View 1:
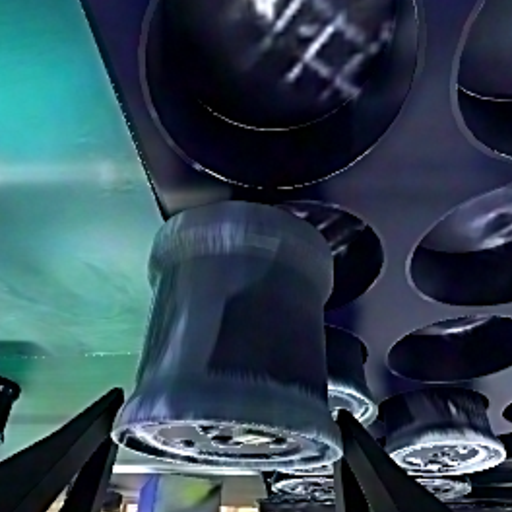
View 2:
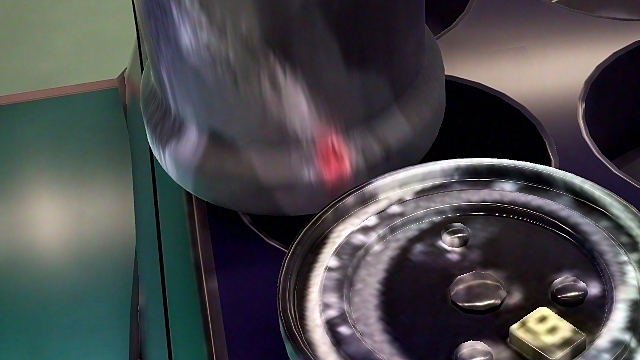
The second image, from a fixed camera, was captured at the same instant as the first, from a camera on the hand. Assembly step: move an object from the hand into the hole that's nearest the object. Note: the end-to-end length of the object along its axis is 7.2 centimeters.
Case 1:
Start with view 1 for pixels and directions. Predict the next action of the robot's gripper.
Tilt the object's tail end 6° towards the camera, pivoting on its leading end. Move the object 21.4 mm right and 12.6 mm away from the camera. Then slide it straight in.
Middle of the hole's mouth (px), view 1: [293, 267]
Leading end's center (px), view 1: [241, 262]
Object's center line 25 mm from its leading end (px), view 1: [236, 318]
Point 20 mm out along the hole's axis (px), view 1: [294, 306]
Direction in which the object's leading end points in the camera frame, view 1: [0.07, -0.88, 0.47]
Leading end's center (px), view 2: [295, 110]
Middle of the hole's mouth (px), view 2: [391, 163]
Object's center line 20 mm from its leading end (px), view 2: [287, 45]
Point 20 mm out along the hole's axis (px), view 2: [388, 93]
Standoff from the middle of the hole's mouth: 8.3 mm
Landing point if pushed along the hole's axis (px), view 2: [298, 137]
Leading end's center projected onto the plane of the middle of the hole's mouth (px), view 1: [242, 247]
